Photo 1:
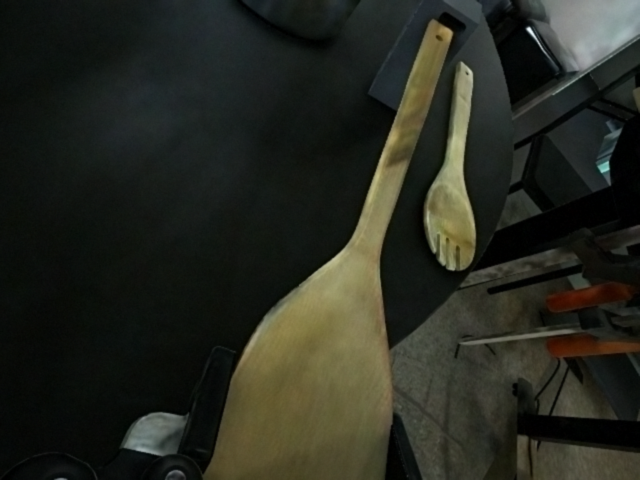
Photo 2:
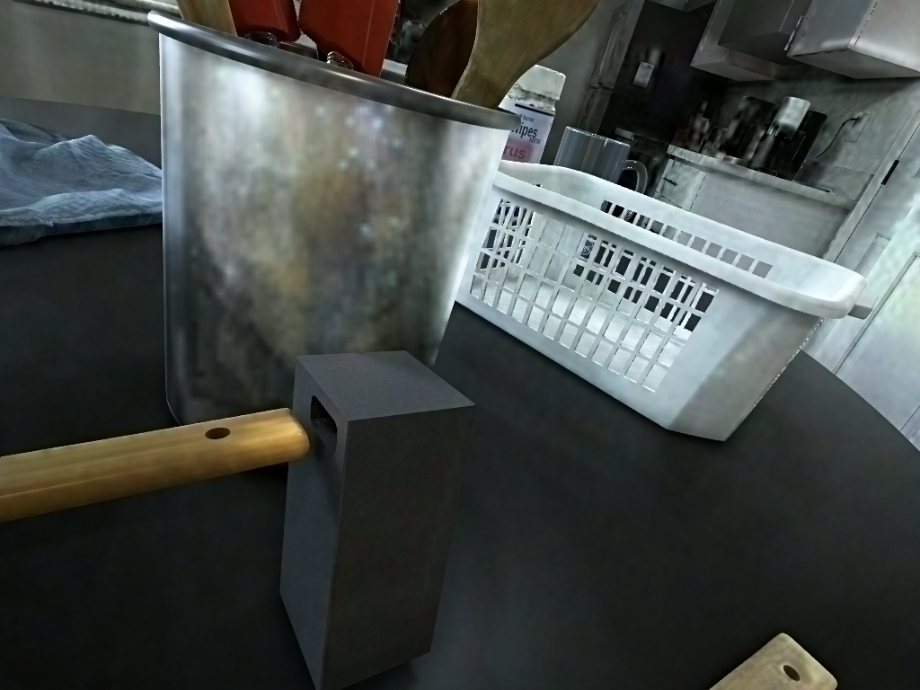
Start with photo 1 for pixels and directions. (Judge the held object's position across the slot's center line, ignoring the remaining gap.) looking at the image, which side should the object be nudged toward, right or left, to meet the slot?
right
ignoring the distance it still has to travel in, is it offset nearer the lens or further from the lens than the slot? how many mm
further from the lens, 2 mm
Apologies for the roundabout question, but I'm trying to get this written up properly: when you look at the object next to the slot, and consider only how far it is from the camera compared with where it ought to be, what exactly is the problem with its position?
It's too far from the camera
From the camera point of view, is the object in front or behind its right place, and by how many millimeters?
Behind, 2 mm
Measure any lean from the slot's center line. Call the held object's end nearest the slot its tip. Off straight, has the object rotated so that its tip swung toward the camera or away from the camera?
Toward the camera
